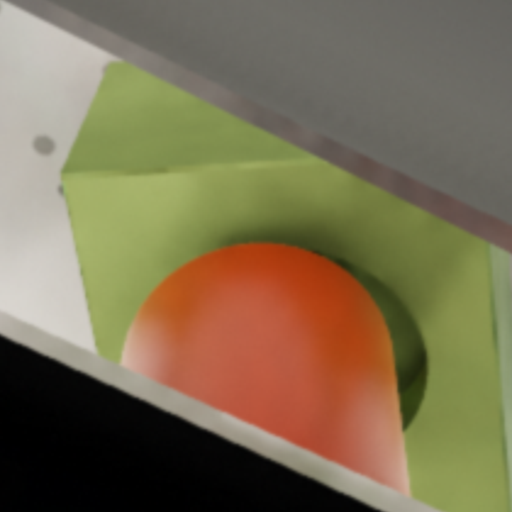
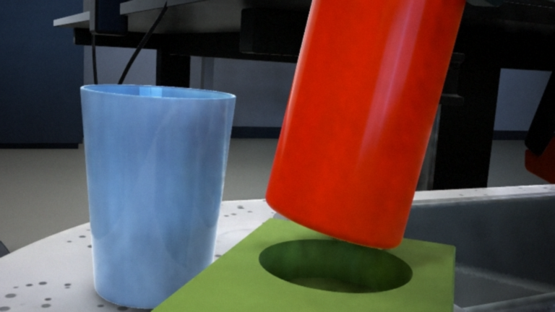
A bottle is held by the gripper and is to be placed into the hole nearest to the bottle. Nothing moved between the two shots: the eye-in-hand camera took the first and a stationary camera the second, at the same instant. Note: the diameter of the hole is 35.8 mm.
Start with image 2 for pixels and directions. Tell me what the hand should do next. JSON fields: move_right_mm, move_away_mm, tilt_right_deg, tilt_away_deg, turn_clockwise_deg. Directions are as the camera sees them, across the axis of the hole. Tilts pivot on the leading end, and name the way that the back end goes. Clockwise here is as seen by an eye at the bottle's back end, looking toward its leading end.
{"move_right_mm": 1.8, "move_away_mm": -5.5, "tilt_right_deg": -13, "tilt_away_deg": -6, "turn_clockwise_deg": 0}
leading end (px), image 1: [257, 364]
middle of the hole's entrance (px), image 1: [290, 365]
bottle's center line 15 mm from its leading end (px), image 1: [264, 415]
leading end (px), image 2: [330, 224]
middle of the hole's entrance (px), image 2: [334, 262]
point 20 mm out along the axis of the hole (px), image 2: [342, 179]
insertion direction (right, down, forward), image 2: [-0.07, 0.98, 0.17]
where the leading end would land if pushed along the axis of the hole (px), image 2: [328, 254]
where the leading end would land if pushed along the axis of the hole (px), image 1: [264, 332]
